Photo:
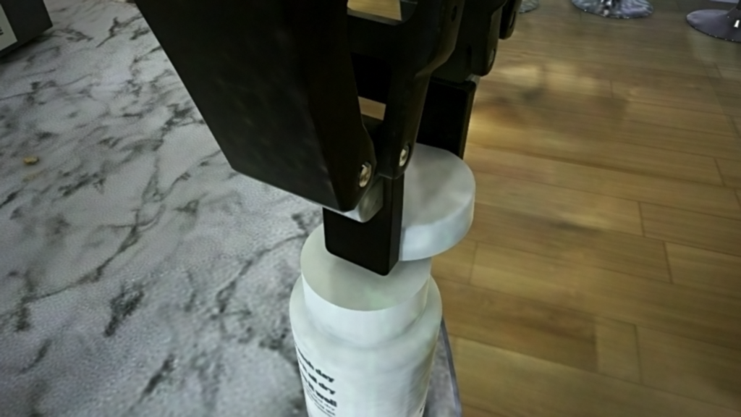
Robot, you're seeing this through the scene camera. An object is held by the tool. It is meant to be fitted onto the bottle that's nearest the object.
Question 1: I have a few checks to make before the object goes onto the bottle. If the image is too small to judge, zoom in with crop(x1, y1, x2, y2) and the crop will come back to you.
crop(220, 50, 540, 370)
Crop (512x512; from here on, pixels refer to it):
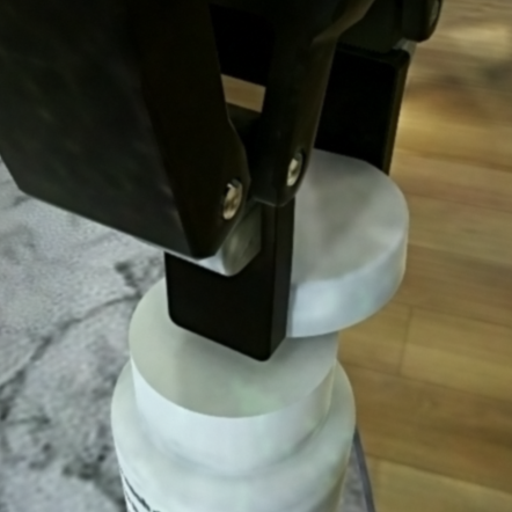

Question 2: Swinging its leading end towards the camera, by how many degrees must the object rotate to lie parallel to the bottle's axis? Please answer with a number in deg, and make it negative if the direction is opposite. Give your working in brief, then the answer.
If it were straight, the object would be seen about 47° from end-on
It's seen about 50° from end-on
Its top leans 50 - 47 = 3° further from the camera, so its leading end points nearer to the camera
Answer: -3

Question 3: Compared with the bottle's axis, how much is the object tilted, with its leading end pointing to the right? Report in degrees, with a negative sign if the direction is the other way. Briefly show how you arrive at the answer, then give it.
Leading end at [290, 257]
10 mm back along its center line: [289, 219]
If it were straight, that would be at [293, 220]
The difference has a component of 3.6 px to the left
At about 5.01 px/mm, that's 3.6 / 5.01 = 0.7 mm
Its top leans asin(0.7 / 10) = 4° that way, so its leading end points to the right
Answer: 4

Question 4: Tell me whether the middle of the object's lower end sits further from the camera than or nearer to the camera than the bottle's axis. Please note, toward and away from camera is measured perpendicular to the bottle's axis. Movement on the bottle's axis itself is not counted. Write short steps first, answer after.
Leading end at [290, 257], bottle at [234, 329]
Gap along the axis ≈ 2.6 mm
Pushed straight on, it lands at [290, 266]
Its miss has a component of 65.5 px further from the camera
Scale that way ≈ 3.56 px/mm
Offset = 65.5 / 3.56 = 18.4 mm
Answer: further

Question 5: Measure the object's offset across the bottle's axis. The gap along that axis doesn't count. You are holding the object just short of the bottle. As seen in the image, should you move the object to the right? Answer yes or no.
No

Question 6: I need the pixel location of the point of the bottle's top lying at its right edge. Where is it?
[340, 334]

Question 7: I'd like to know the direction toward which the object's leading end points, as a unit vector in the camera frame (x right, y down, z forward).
[0.06, 0.76, 0.64]
